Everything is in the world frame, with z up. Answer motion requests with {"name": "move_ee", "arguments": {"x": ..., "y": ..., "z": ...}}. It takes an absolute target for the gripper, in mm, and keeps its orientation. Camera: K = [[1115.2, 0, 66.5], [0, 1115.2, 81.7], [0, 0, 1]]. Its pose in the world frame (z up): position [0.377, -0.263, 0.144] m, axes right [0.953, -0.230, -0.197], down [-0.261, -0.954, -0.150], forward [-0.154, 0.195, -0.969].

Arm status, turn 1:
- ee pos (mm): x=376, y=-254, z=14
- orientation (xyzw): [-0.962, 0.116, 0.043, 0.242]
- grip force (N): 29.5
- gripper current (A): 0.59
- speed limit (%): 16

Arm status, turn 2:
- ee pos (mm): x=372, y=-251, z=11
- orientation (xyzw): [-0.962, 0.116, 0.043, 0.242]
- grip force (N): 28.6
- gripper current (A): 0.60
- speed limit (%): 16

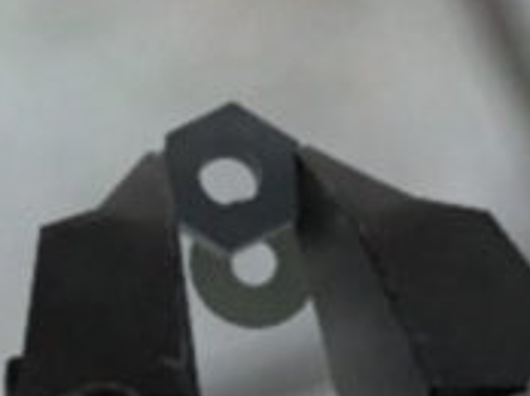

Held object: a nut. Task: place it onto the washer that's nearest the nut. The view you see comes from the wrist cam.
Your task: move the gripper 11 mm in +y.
{"name": "move_ee", "arguments": {"x": 372, "y": -240, "z": 11}}
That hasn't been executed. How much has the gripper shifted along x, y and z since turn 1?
x=-4, y=3, z=-3
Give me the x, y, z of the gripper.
x=372, y=-251, z=11
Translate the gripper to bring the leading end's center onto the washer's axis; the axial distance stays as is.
{"name": "move_ee", "arguments": {"x": 373, "y": -260, "z": 11}}
